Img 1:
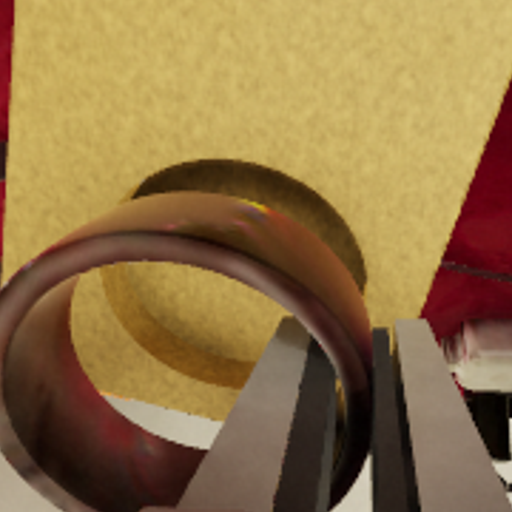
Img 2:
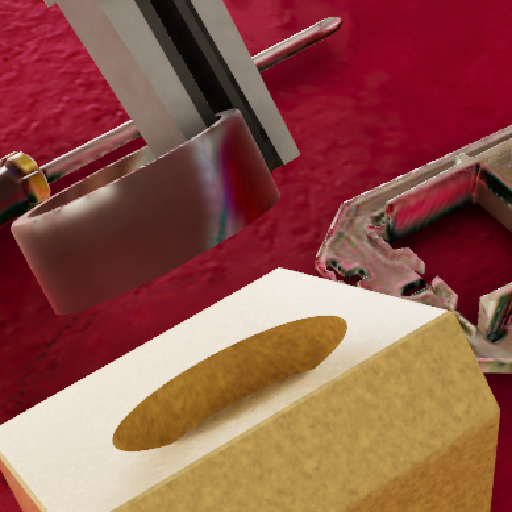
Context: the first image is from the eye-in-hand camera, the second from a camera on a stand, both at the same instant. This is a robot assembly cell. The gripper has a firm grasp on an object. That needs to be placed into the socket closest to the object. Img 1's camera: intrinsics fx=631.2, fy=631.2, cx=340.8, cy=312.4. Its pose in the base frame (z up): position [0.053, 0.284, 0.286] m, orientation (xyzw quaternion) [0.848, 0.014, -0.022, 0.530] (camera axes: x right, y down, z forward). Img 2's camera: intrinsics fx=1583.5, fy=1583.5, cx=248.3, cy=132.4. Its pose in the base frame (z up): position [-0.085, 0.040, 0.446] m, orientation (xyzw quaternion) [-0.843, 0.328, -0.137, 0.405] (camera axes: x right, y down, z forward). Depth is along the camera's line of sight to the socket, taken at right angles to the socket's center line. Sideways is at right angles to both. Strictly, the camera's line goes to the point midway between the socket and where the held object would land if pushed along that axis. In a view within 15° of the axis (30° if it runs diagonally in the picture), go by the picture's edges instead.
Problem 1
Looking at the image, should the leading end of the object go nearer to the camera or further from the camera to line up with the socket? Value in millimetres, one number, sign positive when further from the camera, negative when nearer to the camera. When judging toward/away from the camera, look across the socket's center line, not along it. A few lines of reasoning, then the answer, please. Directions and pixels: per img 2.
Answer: Img 2: leading end at [168, 252], socket at [229, 380]
Img 1: leading end at [208, 342], socket at [233, 283]
Let g be the gap along the axis, d the offset away from img 2's camera, and s the offset to the right in img 2
s ≈ 0.5 mm
In img 2 it looks 24.8 mm out along the axis: 0.96 g + 0.27 d = 24.8
In img 1 it looks 8.7 mm out along the axis: 0.44 g - 0.9 d = 8.7
Solving: g = 25.1 mm, d = 2.6 mm
So: -2.6
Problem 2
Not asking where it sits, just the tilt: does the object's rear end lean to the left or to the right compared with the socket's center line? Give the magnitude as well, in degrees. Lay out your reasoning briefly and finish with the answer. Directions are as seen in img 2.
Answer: Leading end at [168, 252]
10 mm back along its center line: [142, 202]
If it were straight, that would be at [143, 202]
The difference has a component of 0.8 px to the left
At about 5.72 px/mm, that's 0.8 / 5.72 = 0.1 mm
Its rear end leans asin(0.1 / 10) = 1° that way, so its leading end points to the right
So: 1° left
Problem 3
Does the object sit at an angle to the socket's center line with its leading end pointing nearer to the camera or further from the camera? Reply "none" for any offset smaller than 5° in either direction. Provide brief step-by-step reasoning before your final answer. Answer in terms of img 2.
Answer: Leading end at [168, 252]
10 mm back along its center line: [142, 202]
If it were straight, that would be at [143, 202]
The difference has a component of 0.4 px further from the camera
At about 0.85 px/mm, that's 0.4 / 0.85 = 0.5 mm
Its rear end leans asin(0.5 / 10) = 3° that way, so its leading end points nearer to the camera
So: none
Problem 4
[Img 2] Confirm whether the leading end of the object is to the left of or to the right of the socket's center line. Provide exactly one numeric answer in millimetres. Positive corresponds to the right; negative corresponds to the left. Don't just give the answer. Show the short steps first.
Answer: Leading end at [168, 252], socket at [229, 380]
Gap along the axis ≈ 25.0 mm
Pushed straight in, it lands at [230, 375]
Its miss has a component of 2.8 px to the right
Scale that way ≈ 5.65 px/mm
Offset = 2.8 / 5.65 = 0.5 mm
So: 0.5
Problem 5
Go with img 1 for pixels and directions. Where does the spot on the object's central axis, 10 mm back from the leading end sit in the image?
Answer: [189, 379]
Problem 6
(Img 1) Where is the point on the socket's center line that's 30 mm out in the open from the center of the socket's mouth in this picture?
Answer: [188, 375]
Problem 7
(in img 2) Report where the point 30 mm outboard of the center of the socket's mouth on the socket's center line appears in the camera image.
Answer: [154, 230]
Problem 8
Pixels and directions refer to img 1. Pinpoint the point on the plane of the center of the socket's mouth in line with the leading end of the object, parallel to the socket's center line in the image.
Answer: [242, 272]
